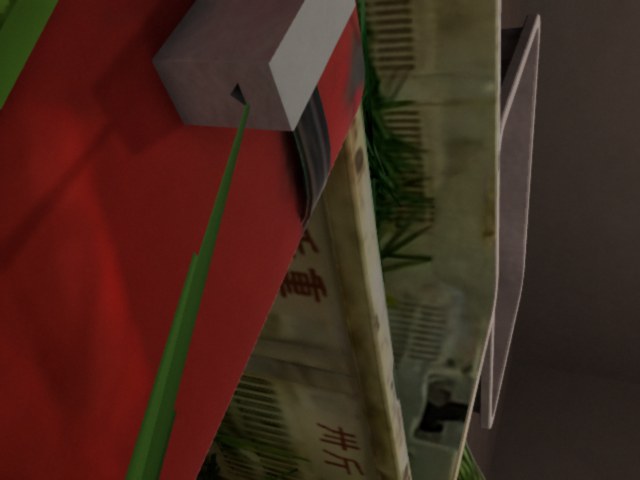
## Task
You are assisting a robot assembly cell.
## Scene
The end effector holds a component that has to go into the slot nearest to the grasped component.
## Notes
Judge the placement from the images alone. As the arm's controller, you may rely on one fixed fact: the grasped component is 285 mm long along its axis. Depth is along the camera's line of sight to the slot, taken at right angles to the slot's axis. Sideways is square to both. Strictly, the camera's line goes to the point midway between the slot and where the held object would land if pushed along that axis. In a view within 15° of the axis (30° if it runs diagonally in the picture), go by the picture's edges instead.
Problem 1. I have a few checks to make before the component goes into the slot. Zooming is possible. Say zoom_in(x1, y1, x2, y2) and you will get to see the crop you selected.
zoom_in(140, 60, 300, 220)
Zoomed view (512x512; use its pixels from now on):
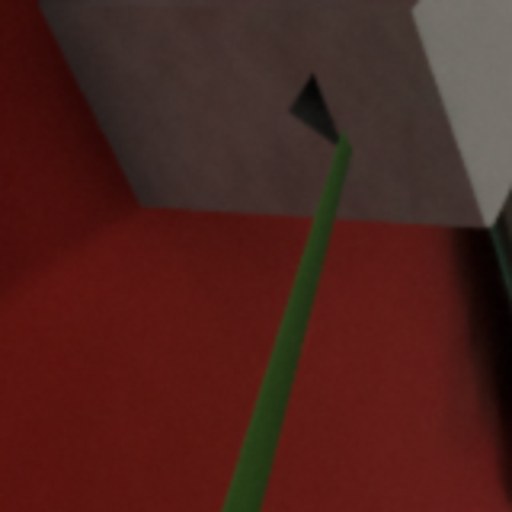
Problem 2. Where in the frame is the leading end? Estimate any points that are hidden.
[344, 138]
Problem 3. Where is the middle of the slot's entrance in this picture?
[308, 112]
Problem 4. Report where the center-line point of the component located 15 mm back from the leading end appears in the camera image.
[295, 305]
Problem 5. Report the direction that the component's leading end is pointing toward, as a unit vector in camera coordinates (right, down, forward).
[0.12, -0.78, 0.61]
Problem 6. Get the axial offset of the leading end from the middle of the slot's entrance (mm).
4
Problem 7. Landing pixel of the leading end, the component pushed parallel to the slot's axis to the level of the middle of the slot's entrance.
[365, 102]
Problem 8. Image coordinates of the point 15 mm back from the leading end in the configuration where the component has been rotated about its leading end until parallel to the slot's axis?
[249, 307]
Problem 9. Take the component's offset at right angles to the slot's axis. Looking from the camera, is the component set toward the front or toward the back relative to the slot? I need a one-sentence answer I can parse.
It is set toward the front.
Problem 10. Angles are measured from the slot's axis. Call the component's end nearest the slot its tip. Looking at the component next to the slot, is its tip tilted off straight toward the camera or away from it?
Its tip is tilted off away from the camera.
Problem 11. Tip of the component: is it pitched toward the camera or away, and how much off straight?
Away, 8°
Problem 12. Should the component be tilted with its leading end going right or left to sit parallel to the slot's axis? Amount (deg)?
9° right
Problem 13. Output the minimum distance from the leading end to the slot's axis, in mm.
5
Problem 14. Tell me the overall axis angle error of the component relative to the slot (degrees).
12
